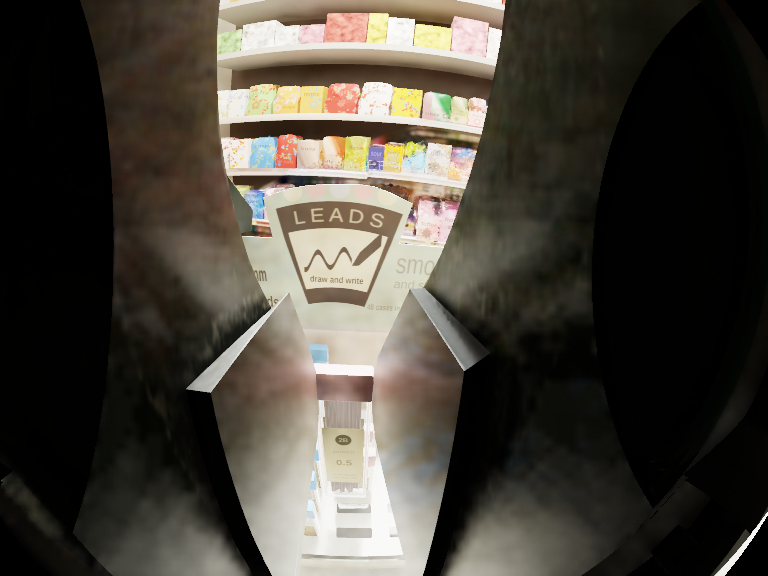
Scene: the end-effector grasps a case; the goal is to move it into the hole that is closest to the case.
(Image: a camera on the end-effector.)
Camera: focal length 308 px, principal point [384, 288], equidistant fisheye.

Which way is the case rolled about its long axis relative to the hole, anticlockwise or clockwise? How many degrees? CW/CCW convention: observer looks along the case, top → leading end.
0.8° clockwise

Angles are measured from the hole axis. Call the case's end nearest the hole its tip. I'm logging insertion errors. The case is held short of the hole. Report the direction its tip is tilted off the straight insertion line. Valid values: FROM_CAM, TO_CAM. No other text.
TO_CAM

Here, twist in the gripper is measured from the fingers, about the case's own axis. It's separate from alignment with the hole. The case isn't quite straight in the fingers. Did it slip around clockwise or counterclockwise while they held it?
It slipped around clockwise, 3.3 degrees.

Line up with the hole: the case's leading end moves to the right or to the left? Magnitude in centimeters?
0.4 cm right

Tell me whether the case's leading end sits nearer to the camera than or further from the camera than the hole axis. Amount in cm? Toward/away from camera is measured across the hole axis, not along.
0.1 cm nearer
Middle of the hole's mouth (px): [353, 508]
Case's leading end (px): [345, 492]
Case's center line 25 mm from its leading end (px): [344, 463]
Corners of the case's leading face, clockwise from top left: [325, 486], [365, 488], [365, 498], [324, 496]
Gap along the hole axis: 2.6 cm
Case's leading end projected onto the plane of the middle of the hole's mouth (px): [345, 509]
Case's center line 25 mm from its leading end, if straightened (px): [345, 470]
